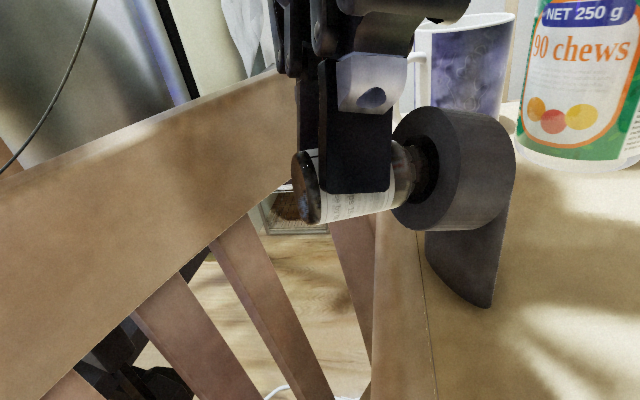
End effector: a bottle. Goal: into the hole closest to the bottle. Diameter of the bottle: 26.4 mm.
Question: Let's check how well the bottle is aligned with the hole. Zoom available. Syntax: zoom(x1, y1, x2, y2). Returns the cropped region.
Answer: zoom(250, 90, 520, 360)
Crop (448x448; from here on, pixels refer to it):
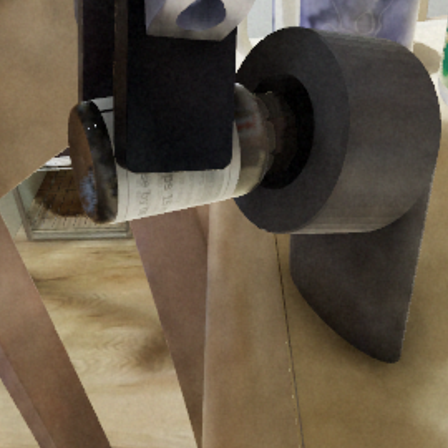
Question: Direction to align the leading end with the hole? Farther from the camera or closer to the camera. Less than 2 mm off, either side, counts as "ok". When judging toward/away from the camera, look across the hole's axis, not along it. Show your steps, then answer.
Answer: Leading end at (273, 131), hole at (274, 131)
Gap along the axis ≈ 2.4 mm
Pushed straight in, it lands at (282, 131)
Its miss has a component of 8.3 px closer to the camera
Scale that way ≈ 2.67 px/mm
Offset = 8.3 / 2.67 = 3.1 mm
=> farther
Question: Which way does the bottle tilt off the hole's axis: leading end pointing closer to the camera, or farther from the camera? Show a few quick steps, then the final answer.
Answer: If it were straight, the bottle would be seen about 53° from end-on
It's seen about 58° from end-on
Its tail end leans 58 - 53 = 5° farther from the camera, so its leading end points closer to the camera
=> closer
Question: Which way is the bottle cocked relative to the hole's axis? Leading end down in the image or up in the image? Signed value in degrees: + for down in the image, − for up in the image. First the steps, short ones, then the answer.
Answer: Leading end at (273, 131)
30 mm back along its center line: (152, 152)
If it were straight, that would be at (155, 124)
The difference has a component of 28.6 px down in the image
At about 4.69 px/mm, that's 28.6 / 4.69 = 6.1 mm
Its tail end leans asin(6.1 / 30) = 12° that way, so its leading end points up in the image
=> -12
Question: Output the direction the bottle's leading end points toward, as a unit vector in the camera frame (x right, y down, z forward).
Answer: [0.95, -0.18, 0.26]
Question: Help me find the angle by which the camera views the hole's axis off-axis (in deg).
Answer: 53°
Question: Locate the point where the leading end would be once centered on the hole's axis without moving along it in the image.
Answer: (265, 131)
